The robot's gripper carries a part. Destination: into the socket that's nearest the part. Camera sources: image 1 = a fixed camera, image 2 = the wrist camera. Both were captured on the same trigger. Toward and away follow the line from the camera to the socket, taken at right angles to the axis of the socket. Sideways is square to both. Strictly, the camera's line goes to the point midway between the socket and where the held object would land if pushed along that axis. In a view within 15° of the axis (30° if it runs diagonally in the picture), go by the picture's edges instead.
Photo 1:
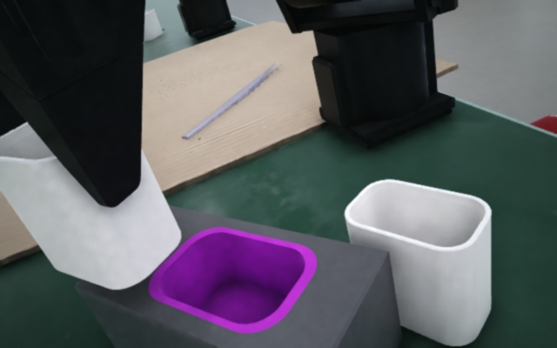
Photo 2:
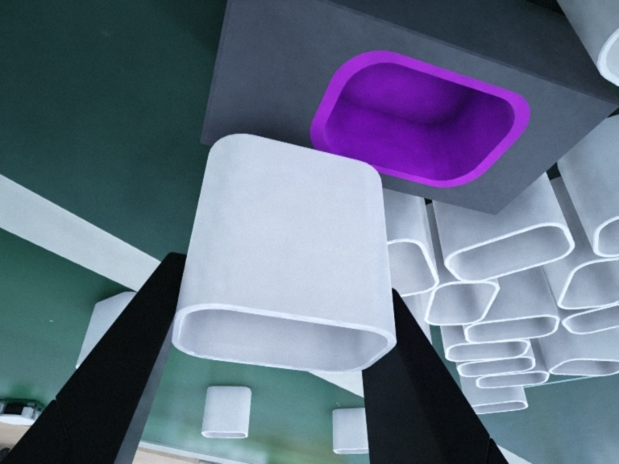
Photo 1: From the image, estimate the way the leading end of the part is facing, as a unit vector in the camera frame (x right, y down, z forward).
[0.25, 0.83, 0.49]
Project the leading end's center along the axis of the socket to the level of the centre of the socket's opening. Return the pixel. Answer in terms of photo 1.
(136, 283)
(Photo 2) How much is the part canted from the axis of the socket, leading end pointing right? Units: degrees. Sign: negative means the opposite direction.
1
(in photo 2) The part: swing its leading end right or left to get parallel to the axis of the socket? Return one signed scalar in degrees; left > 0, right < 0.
1
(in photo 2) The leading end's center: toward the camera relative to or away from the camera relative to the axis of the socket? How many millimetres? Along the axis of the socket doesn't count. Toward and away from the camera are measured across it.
0 mm
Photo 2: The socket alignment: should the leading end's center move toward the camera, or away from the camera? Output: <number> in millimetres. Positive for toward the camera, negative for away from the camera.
0
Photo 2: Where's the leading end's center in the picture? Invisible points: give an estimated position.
(292, 184)
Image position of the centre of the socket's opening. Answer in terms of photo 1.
(229, 271)
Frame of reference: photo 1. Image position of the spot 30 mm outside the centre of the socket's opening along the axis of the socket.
(198, 195)
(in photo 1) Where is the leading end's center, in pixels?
(117, 249)
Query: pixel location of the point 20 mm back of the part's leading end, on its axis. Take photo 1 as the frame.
(87, 198)
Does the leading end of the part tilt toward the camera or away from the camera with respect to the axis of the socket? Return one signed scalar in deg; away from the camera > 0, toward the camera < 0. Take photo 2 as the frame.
0
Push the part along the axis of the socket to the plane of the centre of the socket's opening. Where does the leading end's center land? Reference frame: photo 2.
(293, 142)
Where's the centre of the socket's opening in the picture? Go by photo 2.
(417, 129)
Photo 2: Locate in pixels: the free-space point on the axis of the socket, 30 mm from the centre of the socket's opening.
(434, 222)
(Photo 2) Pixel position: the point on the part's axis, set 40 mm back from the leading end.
(283, 335)
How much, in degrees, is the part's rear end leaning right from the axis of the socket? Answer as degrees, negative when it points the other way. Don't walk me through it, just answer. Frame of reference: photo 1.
-1
